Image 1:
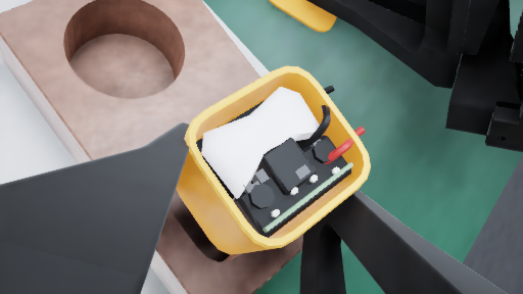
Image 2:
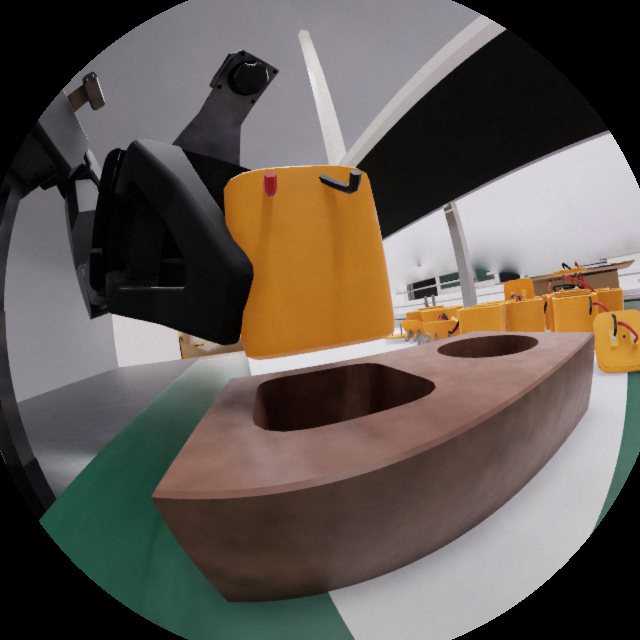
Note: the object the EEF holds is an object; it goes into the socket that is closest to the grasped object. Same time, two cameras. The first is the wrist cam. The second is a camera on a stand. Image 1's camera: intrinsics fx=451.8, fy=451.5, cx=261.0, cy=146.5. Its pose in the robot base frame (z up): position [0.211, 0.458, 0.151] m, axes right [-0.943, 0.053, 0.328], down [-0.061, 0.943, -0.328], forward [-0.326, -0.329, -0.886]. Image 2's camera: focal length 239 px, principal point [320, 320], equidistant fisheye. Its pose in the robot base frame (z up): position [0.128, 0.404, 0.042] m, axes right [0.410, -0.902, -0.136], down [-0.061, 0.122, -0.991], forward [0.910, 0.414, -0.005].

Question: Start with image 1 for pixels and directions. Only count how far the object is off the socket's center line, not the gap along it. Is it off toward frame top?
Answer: No
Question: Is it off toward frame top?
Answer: No
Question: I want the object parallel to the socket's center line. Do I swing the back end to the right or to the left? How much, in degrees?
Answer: Right, 1 degree
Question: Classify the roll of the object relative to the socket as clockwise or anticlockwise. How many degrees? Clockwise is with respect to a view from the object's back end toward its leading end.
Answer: Clockwise, 2 degrees
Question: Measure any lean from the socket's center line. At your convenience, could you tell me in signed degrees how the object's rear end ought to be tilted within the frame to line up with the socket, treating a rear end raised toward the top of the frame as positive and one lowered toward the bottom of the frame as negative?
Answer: +2°
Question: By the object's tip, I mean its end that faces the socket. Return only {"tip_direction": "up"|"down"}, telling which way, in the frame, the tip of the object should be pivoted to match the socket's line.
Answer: {"tip_direction": "down"}
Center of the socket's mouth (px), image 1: [230, 184]
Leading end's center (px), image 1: [240, 185]
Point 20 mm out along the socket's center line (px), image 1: [251, 164]
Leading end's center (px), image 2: [315, 345]
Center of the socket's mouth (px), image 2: [333, 386]
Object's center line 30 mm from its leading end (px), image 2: [296, 221]
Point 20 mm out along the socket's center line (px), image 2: [321, 297]
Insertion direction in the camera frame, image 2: [0.14, 0.99, 0.01]
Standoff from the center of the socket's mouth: 9.6 mm
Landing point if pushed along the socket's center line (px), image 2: [321, 386]
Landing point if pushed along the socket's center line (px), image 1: [231, 194]
